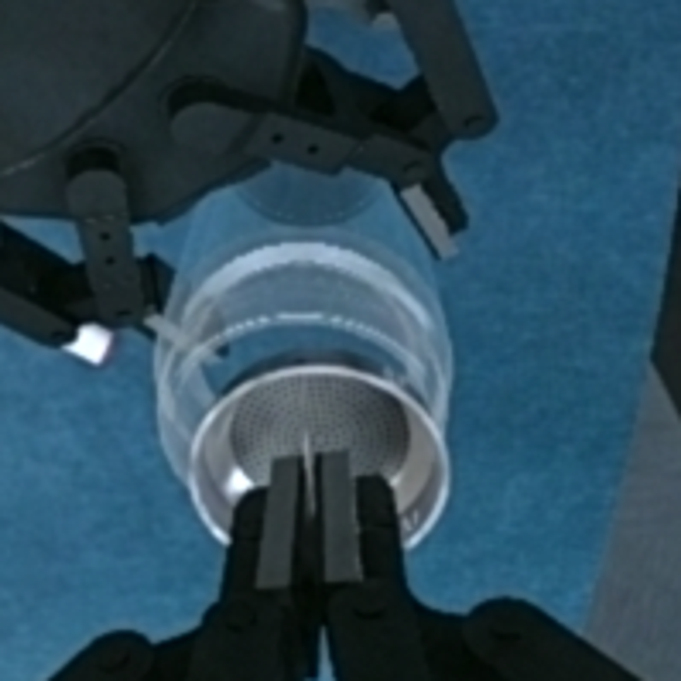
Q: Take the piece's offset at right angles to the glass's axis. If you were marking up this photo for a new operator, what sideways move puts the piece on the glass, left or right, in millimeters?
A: Left, 3.8 mm
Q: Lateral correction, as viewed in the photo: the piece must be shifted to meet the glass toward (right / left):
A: Left
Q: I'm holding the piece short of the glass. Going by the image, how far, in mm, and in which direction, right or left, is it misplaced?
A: 3.8 mm, right
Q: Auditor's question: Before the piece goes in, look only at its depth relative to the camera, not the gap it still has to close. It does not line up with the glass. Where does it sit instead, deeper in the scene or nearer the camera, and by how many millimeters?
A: Nearer the camera, 2.3 mm
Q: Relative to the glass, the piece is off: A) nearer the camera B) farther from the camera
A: A
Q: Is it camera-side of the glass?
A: Yes.
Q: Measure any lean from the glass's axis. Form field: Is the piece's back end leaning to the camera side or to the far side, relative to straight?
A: The back end leans 5.8° to the camera side.
